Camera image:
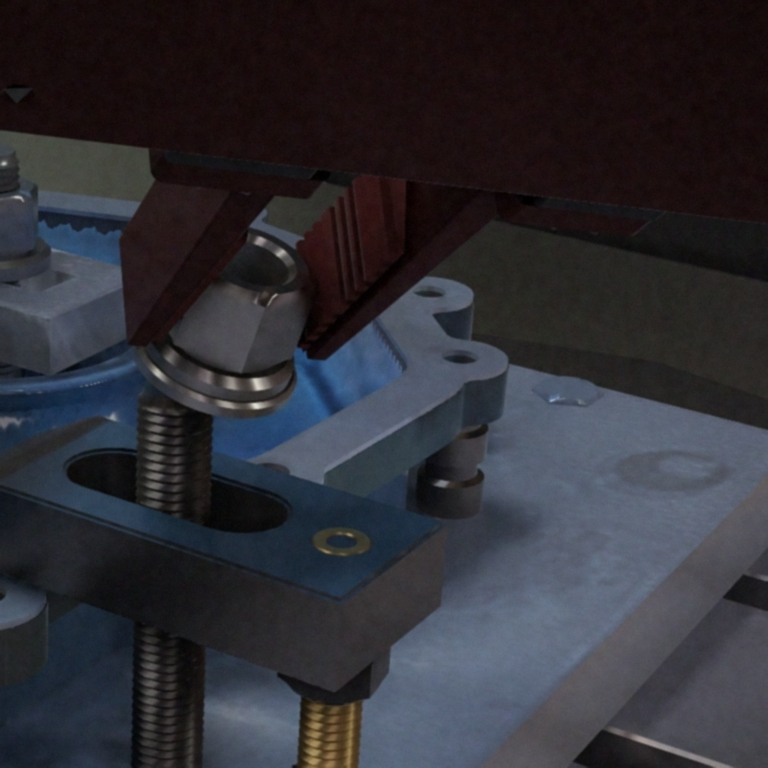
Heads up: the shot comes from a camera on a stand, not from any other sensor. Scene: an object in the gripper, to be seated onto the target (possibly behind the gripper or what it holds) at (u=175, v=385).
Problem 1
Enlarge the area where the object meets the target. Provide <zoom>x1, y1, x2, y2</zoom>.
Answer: <zoom>40, 180, 350, 490</zoom>
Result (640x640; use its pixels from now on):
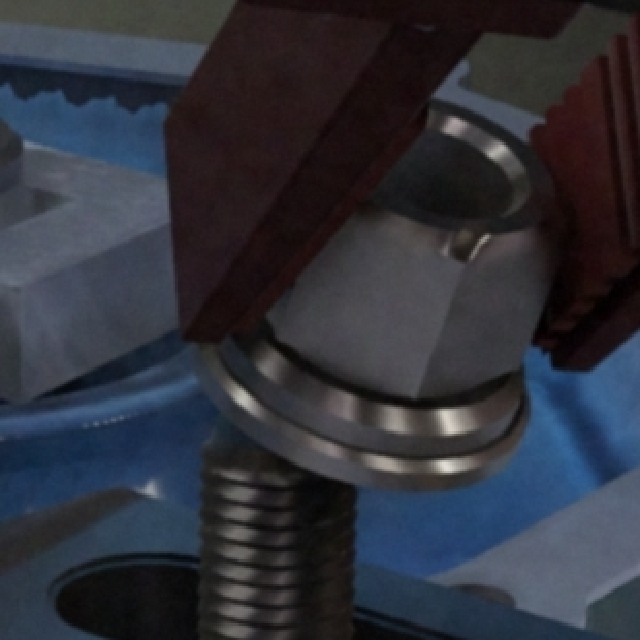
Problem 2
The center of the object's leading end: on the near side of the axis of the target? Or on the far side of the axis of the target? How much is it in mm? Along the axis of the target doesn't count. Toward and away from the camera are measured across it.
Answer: Near side, 3.2 mm
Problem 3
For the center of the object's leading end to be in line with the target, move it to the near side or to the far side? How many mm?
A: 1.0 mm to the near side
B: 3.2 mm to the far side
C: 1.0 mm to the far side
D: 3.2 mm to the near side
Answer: B
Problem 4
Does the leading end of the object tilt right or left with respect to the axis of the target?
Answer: Left
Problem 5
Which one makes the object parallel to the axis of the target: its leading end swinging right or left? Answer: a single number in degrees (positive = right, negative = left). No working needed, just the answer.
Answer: 15
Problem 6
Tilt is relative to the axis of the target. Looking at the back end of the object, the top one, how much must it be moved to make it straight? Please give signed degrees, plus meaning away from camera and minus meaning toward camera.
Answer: +12°
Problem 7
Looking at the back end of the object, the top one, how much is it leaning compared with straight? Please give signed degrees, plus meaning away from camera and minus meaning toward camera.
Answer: -12°
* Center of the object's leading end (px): [357, 383]
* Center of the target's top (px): [280, 424]
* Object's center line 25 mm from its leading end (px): [436, 161]
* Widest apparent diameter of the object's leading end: 348 px
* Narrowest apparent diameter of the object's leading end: 188 px
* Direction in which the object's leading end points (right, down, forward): [-0.32, 0.79, 0.52]
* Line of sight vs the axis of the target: 67°
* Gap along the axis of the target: 5.6 mm
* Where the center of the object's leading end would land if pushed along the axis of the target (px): [356, 440]
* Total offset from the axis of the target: 7.7 mm
